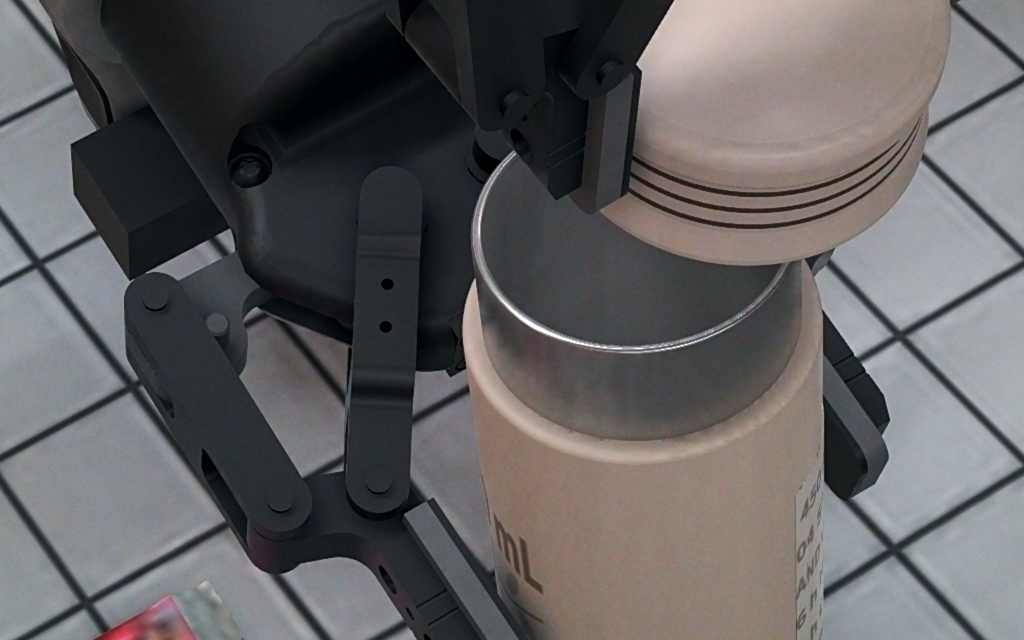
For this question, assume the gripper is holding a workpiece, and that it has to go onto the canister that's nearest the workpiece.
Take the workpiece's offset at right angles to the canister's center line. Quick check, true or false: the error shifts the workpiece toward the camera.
False
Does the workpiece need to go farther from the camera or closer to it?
Closer to the camera, by 10.4 mm.
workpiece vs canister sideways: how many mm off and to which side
18.1 mm, right
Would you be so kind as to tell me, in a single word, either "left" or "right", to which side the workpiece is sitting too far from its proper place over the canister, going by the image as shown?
right
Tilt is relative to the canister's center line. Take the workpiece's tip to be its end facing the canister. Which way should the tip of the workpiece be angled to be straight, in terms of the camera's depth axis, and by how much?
Toward the camera, 7.9°
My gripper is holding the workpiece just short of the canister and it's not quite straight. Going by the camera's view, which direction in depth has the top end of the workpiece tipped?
Toward the camera
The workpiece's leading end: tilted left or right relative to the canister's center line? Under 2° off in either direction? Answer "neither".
left
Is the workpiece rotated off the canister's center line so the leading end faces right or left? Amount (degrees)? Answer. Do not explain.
left, 6.0°
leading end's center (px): (736, 106)
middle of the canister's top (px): (635, 223)
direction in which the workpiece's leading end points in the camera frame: [-0.03, 0.52, 0.85]
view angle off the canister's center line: 41.3°
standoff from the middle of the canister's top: 16.8 mm
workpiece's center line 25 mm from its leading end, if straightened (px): (733, 1)
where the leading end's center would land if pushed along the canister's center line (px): (738, 173)
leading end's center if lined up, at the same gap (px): (630, 157)
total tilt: 9.9°
